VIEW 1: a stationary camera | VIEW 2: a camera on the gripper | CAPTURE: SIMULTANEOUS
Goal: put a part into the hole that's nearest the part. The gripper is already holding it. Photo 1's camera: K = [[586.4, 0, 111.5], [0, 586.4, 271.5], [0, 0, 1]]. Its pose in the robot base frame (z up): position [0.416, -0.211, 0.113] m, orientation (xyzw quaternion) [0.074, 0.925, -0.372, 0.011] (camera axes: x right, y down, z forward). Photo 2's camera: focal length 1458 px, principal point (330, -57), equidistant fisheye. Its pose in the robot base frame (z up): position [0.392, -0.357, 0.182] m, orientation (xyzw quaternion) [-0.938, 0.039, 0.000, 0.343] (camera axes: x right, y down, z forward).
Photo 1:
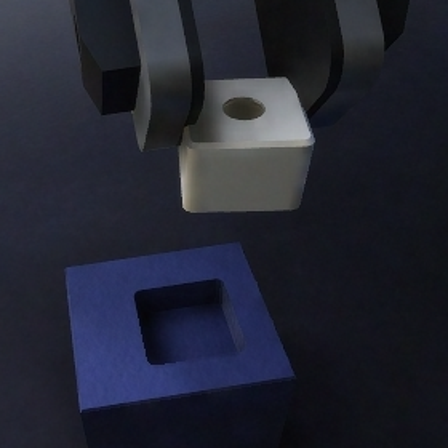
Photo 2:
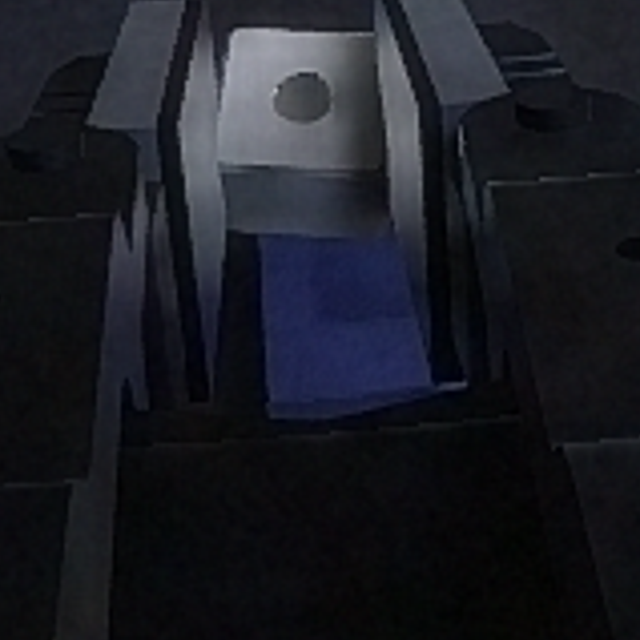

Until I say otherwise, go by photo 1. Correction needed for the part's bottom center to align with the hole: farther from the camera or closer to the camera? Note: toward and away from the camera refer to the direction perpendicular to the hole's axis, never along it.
closer
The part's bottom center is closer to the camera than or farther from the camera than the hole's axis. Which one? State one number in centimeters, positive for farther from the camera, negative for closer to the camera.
0.6
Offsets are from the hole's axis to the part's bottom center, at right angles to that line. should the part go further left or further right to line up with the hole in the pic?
further left
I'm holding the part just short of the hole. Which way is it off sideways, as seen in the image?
Right.
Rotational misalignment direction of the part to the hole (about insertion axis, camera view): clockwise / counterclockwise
clockwise
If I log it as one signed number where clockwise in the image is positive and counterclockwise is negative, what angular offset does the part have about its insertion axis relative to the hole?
9.4°
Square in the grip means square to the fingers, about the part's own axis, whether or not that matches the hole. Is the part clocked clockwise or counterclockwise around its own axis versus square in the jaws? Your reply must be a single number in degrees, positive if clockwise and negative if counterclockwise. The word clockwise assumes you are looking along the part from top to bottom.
9.5
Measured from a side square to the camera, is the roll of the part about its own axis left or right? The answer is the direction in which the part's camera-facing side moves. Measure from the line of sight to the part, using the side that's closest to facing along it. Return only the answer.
right
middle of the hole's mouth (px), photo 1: (187, 319)
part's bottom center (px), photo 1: (235, 177)
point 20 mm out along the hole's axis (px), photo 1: (189, 238)
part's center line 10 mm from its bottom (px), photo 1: (242, 120)
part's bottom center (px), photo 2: (310, 166)
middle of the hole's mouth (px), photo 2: (383, 251)
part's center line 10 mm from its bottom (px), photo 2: (304, 109)
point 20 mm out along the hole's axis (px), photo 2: (384, 163)
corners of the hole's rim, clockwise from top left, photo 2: (304, 194), (448, 182), (466, 311), (314, 324)
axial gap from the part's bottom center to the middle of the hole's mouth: 2.7 cm
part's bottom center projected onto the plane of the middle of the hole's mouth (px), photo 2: (319, 288)
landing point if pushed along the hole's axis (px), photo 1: (224, 295)
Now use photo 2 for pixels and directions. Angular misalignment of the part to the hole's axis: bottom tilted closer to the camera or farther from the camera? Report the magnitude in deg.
closer, 1.2°
